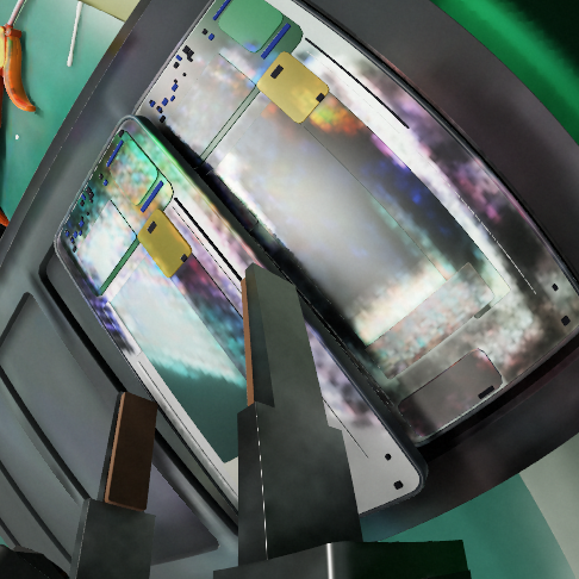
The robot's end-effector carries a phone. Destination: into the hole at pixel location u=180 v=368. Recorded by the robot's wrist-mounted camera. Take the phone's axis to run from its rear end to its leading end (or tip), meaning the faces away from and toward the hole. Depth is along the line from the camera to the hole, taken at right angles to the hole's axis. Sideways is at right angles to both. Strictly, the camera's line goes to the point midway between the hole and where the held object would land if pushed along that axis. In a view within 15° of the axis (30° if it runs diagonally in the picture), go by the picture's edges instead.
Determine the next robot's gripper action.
Swing the phone's rear end 3.1 degrees down in the image and 4.0 degrees towards the camera, pivoting on its leading end. Move the phone 1.6 mm down in the image and 28.7 mm away from the camera. Then push it straight in.
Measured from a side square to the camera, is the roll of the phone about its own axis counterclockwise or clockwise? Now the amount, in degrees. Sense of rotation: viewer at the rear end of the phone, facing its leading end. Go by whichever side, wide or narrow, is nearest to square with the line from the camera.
9.5 degrees counterclockwise
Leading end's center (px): [212, 341]
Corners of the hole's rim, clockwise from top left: [109, 151], [386, 483], [241, 542], [35, 272]
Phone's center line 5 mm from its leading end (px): [205, 345]
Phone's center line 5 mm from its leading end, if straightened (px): [206, 346]
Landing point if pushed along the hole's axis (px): [224, 333]
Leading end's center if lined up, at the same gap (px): [167, 376]
